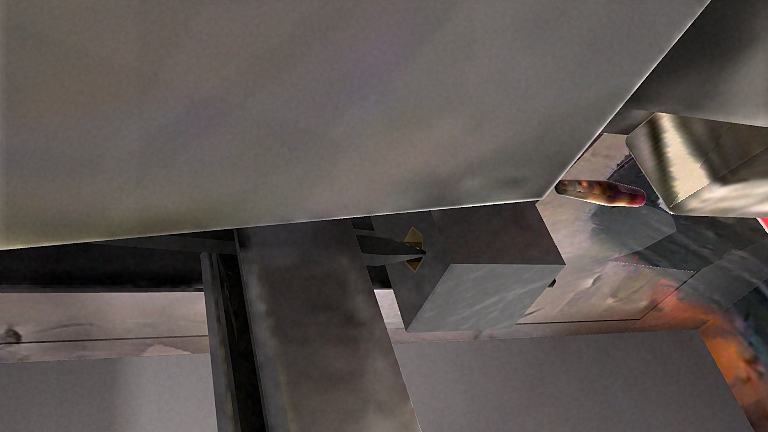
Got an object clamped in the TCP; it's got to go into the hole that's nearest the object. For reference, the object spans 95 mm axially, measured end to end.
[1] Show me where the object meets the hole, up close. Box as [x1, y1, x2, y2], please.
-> [310, 150, 490, 330]
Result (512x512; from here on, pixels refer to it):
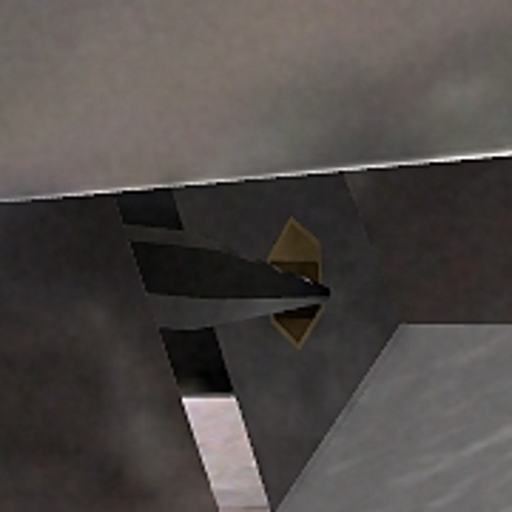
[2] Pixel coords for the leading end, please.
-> x=328, y=294
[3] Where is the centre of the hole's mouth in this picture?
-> x=294, y=283
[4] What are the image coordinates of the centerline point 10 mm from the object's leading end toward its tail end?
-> x=232, y=284
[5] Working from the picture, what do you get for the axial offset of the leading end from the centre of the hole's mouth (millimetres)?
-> 2
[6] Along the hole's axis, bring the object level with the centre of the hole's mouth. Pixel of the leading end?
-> x=344, y=294
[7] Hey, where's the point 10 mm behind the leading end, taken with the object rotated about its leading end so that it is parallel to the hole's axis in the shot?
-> x=218, y=292
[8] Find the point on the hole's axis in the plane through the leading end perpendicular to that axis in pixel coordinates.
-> x=279, y=282
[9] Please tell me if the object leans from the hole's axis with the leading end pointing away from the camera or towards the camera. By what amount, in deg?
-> 11.8 degrees away
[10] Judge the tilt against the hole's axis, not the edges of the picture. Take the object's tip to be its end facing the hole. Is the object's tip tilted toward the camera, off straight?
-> No.
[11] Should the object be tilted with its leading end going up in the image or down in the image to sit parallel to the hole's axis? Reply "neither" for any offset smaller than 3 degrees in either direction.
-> up
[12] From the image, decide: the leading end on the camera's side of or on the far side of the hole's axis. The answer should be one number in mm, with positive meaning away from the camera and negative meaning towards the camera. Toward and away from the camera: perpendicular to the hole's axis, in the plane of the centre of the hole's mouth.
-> -9
